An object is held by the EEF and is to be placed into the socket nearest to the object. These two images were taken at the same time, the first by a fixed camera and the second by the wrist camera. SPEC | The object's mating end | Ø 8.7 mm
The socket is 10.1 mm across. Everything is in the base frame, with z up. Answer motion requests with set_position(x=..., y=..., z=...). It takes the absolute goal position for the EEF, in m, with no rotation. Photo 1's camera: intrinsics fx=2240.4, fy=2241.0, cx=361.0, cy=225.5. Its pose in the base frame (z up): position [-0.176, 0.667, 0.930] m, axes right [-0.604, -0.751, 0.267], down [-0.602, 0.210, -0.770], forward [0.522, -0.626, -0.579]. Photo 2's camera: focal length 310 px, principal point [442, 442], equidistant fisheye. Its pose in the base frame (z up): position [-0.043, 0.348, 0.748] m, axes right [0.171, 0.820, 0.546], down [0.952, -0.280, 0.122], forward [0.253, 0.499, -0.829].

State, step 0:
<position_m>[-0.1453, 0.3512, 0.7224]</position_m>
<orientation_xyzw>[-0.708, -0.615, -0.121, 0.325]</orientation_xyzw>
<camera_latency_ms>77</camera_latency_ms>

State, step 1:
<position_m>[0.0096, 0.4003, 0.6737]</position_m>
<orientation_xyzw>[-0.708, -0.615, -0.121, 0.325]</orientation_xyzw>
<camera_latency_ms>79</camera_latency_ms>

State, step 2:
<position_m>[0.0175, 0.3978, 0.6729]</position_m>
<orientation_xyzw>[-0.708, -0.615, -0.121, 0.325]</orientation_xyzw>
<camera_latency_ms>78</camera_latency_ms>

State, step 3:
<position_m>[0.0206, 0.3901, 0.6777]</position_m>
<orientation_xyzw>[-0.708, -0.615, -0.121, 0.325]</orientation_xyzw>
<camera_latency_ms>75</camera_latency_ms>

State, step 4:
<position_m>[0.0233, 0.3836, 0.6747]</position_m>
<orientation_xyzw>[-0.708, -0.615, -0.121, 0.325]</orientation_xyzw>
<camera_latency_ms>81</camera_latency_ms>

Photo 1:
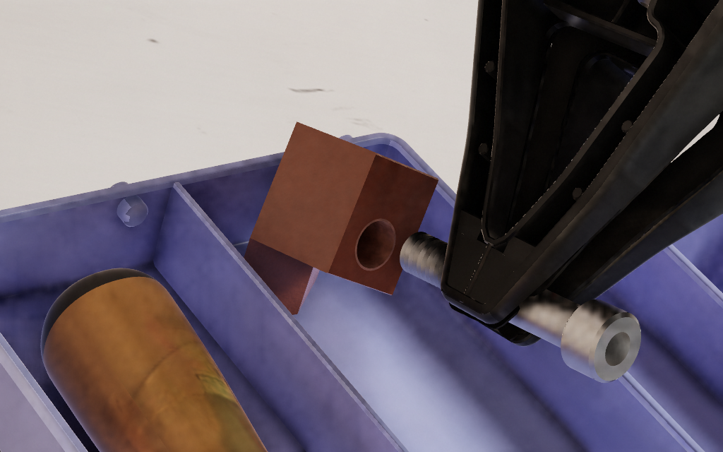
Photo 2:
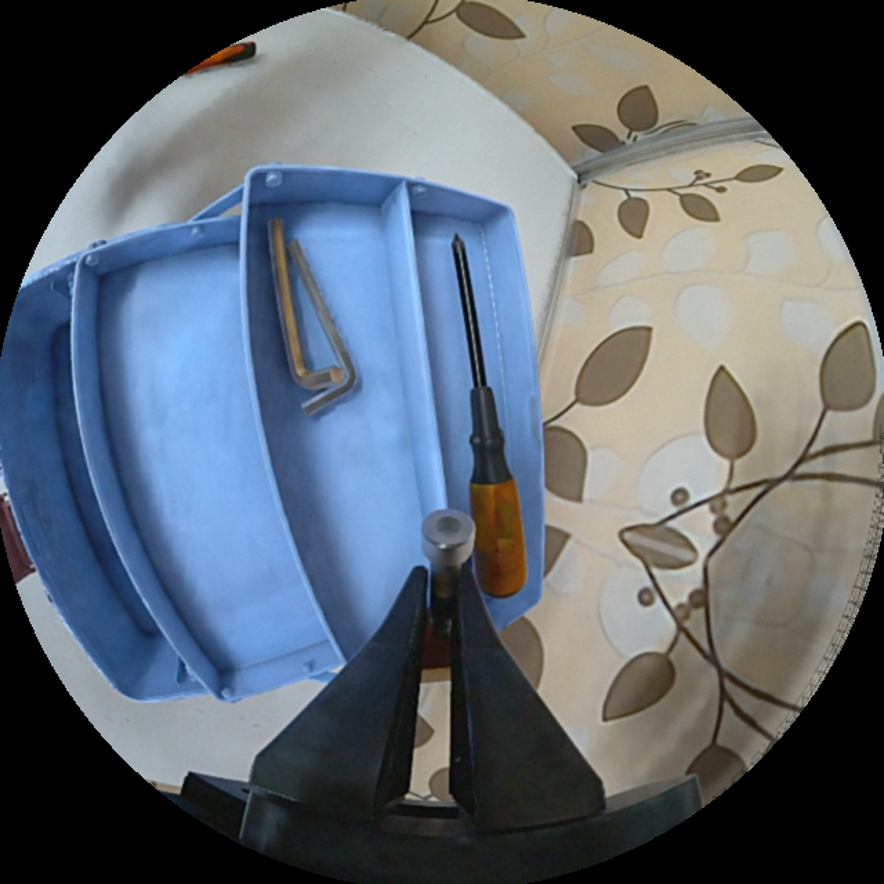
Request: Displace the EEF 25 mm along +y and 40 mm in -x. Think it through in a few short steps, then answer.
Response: Now at [0.0233, 0.3836, 0.6747]
Move by [-0.0400, 0.0250, 0.0000]
x: 0.0233 - 0.0400 = -0.0167
y: 0.3836 + 0.0250 = 0.4086
z: 0.6747 + 0.0000 = 0.6747
Answer: set_position(x=-0.0167, y=0.4086, z=0.6747)
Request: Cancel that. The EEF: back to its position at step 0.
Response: set_position(x=-0.1453, y=0.3512, z=0.7224)
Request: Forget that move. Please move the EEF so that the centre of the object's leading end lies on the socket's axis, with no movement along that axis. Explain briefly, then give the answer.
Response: Now at [0.0233, 0.3836, 0.6747]
Move by [-0.0005, 0.0011, -0.0014]
x: 0.0233 - 0.0005 = 0.0228
y: 0.3836 + 0.0011 = 0.3847
z: 0.6747 - 0.0014 = 0.6733
Answer: set_position(x=0.0228, y=0.3847, z=0.6733)
